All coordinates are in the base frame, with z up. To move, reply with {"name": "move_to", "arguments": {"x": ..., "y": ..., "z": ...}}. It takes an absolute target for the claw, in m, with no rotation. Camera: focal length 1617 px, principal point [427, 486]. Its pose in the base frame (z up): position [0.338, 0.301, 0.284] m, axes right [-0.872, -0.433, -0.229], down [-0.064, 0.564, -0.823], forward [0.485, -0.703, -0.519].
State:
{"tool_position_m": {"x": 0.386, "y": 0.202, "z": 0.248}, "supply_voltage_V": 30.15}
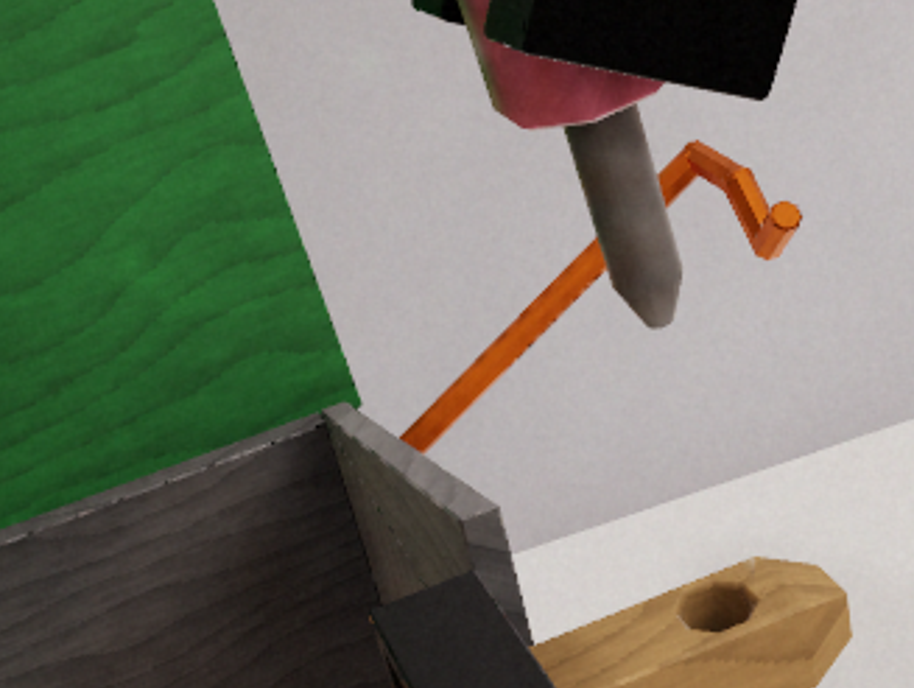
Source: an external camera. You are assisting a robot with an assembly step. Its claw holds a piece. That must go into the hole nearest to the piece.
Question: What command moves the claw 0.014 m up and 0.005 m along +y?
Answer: {"name": "move_to", "arguments": {"x": 0.386, "y": 0.207, "z": 0.262}}

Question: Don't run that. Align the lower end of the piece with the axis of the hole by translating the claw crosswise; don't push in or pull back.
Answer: {"name": "move_to", "arguments": {"x": 0.385, "y": 0.202, "z": 0.248}}
